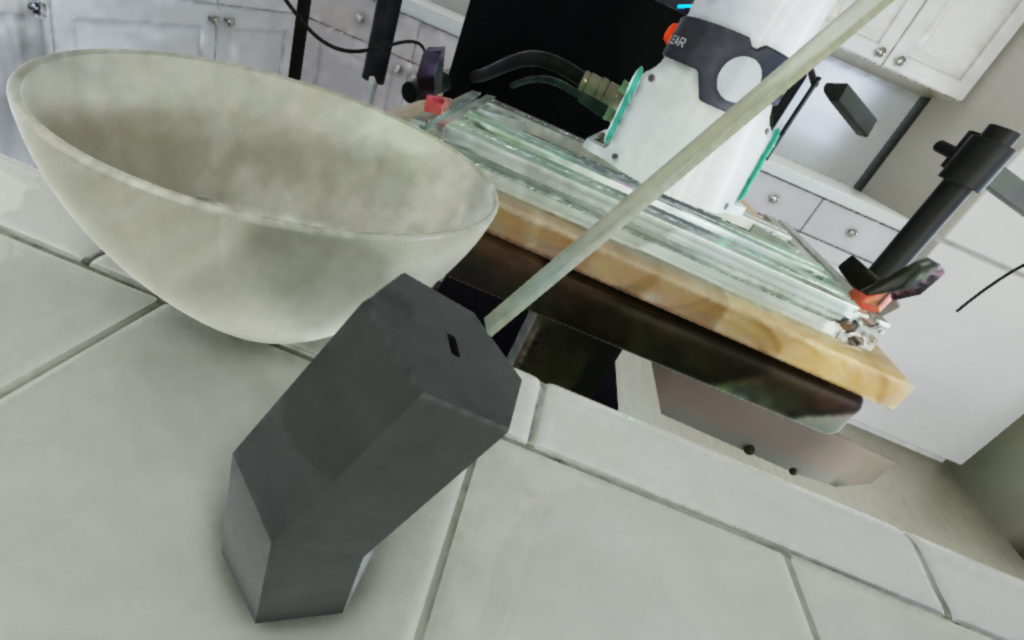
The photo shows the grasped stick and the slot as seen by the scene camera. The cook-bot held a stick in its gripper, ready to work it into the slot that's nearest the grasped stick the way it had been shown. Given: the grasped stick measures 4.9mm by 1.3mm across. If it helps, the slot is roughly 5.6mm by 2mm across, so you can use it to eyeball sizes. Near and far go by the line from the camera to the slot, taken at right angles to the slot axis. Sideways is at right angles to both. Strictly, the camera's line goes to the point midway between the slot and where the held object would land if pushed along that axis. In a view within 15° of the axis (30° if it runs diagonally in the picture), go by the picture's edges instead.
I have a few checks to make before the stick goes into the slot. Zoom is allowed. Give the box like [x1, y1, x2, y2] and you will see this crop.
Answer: [420, 220, 630, 430]
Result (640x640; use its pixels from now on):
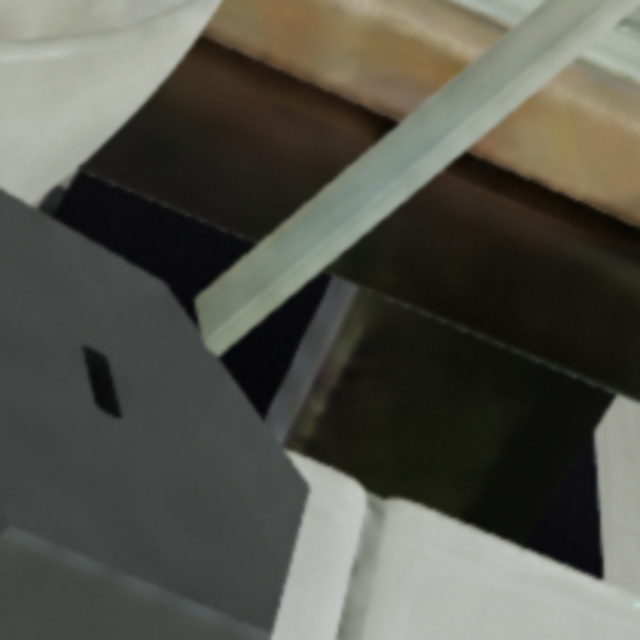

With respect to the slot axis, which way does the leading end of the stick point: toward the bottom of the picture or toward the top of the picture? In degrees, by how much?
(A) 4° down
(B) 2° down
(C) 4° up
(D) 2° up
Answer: C

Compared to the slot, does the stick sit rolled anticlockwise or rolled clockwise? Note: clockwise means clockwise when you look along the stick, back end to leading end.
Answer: clockwise

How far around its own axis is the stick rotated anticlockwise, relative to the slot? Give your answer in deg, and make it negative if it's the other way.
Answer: -8

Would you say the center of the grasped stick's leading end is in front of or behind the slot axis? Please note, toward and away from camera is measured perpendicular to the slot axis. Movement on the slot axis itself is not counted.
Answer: behind

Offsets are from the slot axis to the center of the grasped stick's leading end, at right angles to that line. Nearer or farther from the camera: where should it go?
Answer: nearer

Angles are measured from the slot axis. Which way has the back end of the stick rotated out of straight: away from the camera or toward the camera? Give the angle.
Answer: Away from the camera, 4°

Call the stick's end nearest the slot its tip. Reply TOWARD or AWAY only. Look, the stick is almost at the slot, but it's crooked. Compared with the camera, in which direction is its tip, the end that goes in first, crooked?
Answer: TOWARD
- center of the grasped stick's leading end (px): [206, 327]
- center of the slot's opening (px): [101, 381]
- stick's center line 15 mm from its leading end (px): [406, 157]
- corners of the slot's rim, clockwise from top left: [81, 342], [106, 356], [122, 420], [96, 407]
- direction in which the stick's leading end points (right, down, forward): [-0.74, 0.62, 0.26]
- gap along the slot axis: 6.5 mm
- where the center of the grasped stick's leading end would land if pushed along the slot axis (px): [132, 399]
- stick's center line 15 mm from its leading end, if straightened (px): [390, 145]
